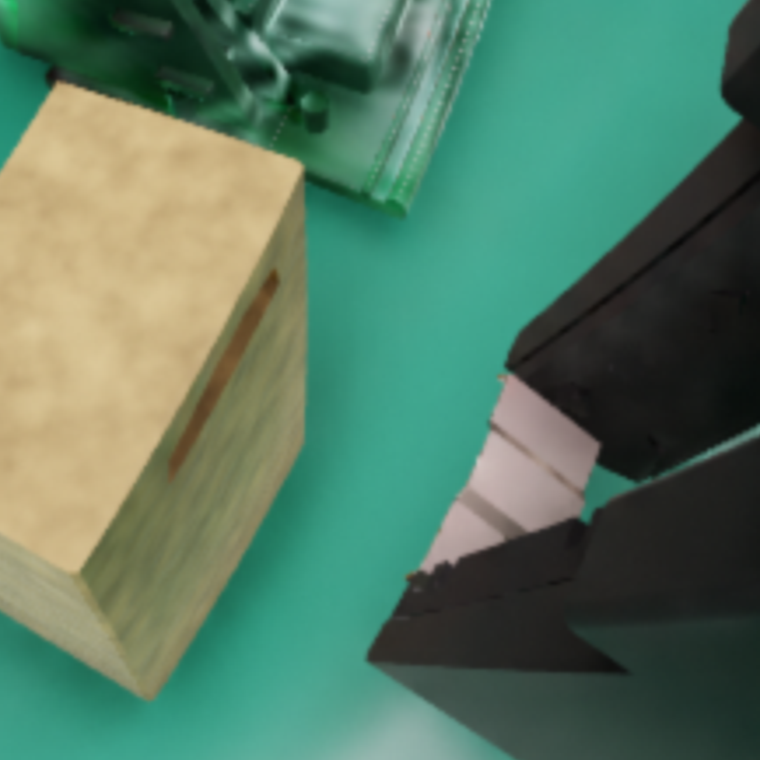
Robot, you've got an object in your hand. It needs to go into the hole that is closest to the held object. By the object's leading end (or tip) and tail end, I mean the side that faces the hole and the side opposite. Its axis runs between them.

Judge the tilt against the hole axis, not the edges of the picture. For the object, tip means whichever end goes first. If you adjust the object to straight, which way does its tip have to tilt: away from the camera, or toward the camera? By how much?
Away from the camera, 23 degrees
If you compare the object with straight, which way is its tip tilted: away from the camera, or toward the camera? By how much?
Toward the camera, 23 degrees
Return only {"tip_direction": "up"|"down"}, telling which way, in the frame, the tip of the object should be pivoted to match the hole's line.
{"tip_direction": "down"}
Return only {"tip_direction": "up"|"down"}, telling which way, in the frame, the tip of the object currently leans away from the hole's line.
{"tip_direction": "up"}
